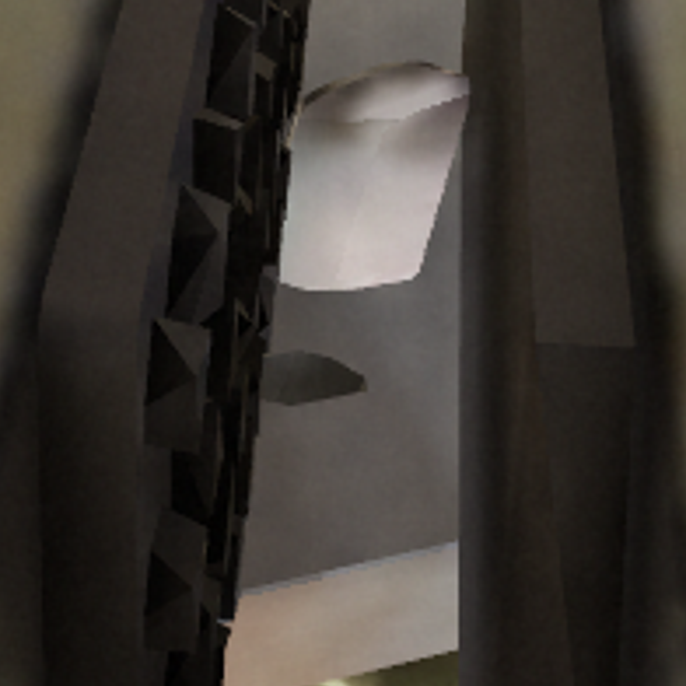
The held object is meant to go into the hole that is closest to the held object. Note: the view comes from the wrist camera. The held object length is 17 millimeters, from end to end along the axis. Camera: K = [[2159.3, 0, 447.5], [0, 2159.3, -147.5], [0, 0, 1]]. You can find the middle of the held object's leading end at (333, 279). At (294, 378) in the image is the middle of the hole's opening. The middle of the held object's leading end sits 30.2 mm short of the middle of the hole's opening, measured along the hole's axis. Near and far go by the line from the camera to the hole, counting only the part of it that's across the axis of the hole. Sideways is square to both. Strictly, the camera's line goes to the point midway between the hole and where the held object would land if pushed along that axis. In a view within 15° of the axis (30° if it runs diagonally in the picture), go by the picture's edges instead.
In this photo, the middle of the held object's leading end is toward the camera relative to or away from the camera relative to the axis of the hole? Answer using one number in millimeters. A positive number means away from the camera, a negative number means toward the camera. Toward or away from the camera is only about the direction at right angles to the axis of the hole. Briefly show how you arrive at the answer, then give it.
Leading end at (333, 279), hole at (294, 378)
Gap along the axis ≈ 30.2 mm
Pushed straight in, it lands at (247, 482)
Its miss has a component of 114.7 px toward the camera
Scale that way ≈ 17.12 px/mm
Offset = 114.7 / 17.12 = 6.7 mm
Final answer: -6.7
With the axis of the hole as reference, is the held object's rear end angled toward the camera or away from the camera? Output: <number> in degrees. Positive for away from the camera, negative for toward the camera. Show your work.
If it were straight, the held object would be seen about 24° from end-on
It's seen about 29° from end-on
Its rear end leans 29 - 24 = 5° away from the camera, so its leading end points toward the camera
Final answer: +5
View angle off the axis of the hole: 21 deg
